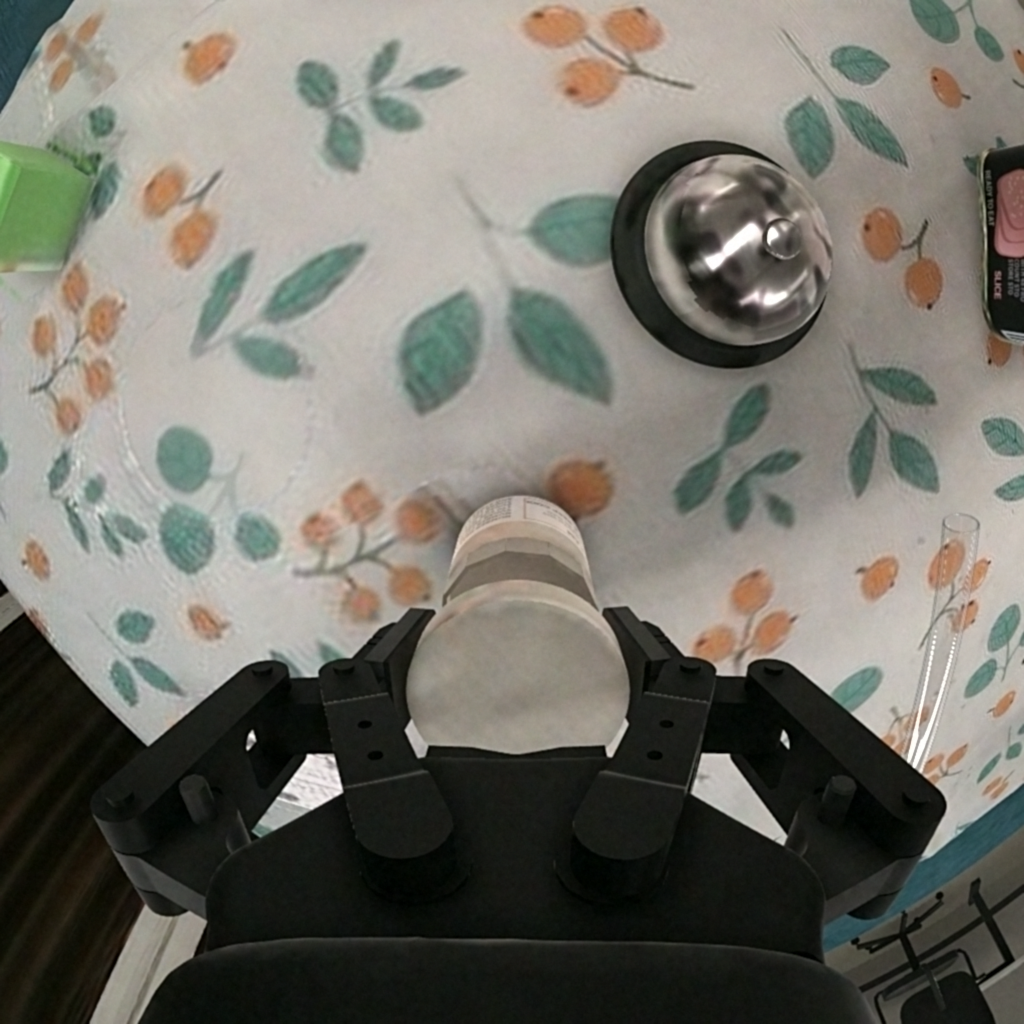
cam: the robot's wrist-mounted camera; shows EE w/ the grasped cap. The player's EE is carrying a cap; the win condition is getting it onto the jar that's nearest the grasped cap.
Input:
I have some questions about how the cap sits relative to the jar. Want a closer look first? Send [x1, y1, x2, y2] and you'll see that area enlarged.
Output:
[350, 420, 690, 760]
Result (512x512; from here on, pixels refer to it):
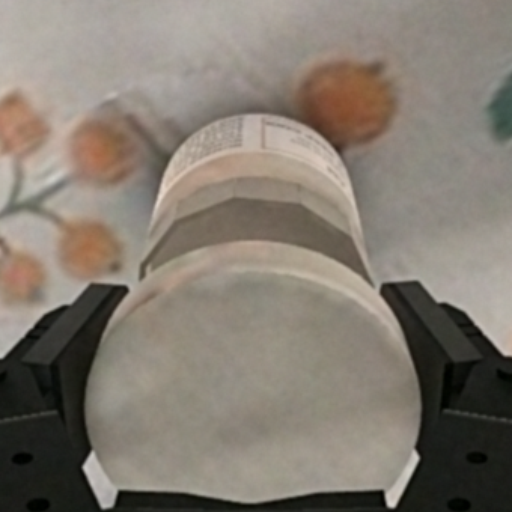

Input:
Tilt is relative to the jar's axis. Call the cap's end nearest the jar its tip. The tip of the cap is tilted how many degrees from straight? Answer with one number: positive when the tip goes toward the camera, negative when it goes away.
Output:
-9°

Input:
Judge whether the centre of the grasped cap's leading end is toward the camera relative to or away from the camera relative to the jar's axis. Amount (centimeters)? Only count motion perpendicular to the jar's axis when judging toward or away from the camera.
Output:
toward, 0.02 cm

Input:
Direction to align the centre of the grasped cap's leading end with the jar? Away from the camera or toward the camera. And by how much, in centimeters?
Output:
away, 0.02 cm

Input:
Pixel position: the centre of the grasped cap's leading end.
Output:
(253, 388)

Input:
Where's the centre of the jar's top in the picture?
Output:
(254, 304)

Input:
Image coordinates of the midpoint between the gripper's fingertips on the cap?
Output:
(254, 331)

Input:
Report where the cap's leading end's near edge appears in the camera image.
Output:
(256, 240)

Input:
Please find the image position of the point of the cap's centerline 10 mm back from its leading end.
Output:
(252, 418)

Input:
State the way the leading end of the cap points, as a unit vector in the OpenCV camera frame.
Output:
[0.02, -0.21, 0.98]

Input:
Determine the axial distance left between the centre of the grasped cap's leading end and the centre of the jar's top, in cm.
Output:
2.71 cm

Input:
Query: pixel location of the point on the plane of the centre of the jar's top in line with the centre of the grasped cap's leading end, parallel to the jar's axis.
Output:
(254, 303)

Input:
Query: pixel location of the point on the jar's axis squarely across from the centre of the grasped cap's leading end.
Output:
(252, 388)

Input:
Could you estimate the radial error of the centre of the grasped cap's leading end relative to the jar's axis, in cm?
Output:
0.02 cm
